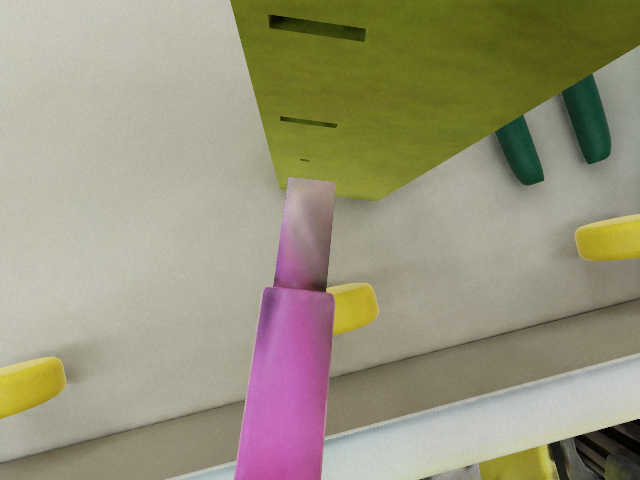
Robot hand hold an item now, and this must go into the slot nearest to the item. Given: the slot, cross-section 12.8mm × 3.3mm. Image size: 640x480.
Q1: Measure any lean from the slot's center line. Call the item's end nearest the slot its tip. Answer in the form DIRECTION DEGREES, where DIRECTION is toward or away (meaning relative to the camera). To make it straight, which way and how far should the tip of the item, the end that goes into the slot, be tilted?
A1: toward 20.8
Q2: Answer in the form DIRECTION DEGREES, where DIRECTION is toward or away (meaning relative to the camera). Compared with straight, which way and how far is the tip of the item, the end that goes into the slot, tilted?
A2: away 20.8
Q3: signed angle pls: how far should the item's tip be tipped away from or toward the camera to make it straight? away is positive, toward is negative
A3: -20.8°
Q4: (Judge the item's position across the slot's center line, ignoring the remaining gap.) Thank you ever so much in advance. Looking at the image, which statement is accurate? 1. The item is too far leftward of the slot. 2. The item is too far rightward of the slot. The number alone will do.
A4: 2
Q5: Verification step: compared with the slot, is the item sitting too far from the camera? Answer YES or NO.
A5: YES
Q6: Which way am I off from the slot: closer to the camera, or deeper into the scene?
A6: Deeper into the scene.
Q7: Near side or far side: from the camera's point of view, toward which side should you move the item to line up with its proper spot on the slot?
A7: Near side
